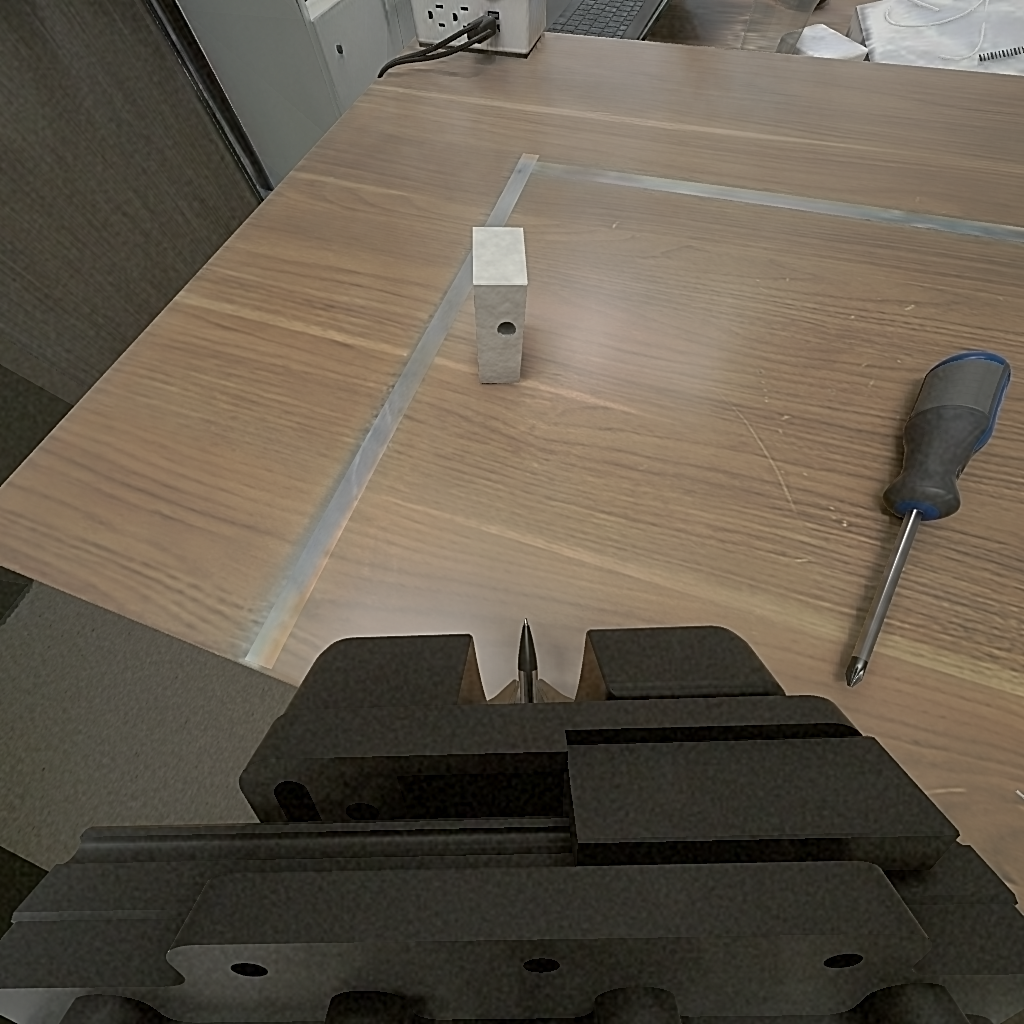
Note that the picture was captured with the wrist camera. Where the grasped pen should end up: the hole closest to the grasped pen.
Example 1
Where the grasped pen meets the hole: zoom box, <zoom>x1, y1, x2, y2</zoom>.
<zoom>200, 220, 780, 800</zoom>
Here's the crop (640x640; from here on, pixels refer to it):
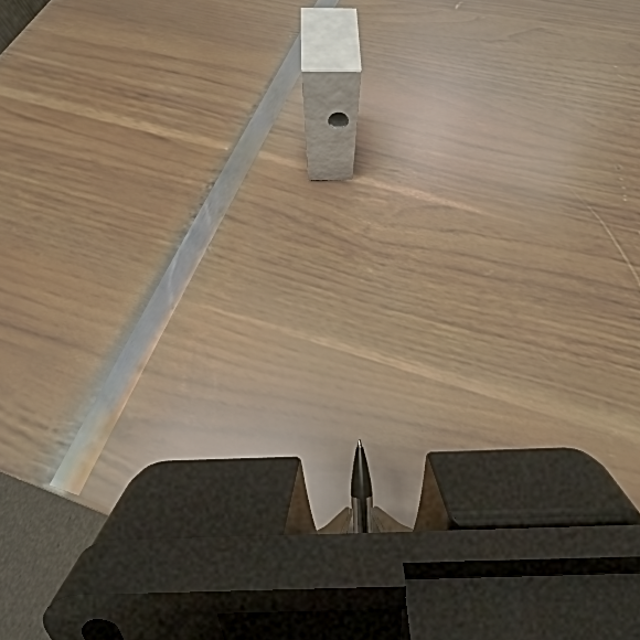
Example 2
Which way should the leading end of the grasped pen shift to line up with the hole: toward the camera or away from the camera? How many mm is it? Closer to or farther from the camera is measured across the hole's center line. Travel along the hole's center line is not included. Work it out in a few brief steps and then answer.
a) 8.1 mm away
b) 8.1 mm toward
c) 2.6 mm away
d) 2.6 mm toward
Leading end at [359, 439], hole at [338, 121]
Gap along the axis ≈ 161.1 mm
Pushed straight in, it lands at [341, 116]
Its miss has a component of 4.2 px toward the camera
Scale that way ≈ 1.6 px/mm
Offset = 4.2 / 1.6 = 2.6 mm
Answer: c
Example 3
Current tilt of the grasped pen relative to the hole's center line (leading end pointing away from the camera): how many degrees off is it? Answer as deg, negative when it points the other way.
-16
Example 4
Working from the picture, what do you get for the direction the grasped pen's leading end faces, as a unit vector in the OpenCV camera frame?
[-0.04, -0.99, 0.10]
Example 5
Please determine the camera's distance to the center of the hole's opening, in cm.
23.9 cm
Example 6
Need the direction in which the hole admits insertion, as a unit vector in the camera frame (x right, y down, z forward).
[-0.04, -0.93, 0.37]
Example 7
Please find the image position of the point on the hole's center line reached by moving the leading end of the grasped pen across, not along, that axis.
[354, 440]
